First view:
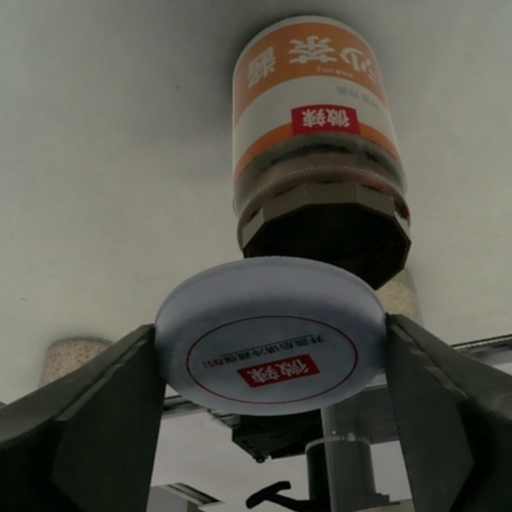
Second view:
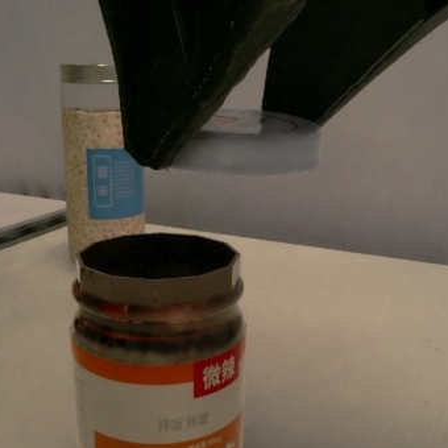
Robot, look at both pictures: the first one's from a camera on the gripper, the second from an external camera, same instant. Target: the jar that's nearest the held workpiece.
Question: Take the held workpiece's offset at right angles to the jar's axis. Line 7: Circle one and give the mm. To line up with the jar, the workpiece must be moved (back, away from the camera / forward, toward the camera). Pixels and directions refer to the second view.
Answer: Forward, toward the camera, 4.8 mm
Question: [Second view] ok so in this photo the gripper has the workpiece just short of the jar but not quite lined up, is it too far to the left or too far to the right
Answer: too far to the right
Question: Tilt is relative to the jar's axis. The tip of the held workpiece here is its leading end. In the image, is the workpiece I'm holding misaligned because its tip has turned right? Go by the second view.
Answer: No
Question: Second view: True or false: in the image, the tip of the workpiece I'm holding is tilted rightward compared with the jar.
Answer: False
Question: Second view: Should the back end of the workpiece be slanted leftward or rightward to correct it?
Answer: It should be slanted leftward.
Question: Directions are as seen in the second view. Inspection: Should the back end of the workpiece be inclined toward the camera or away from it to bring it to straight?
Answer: The back end should be inclined 2.8° away from the camera.
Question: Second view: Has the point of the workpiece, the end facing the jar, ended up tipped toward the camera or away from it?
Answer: Away from it
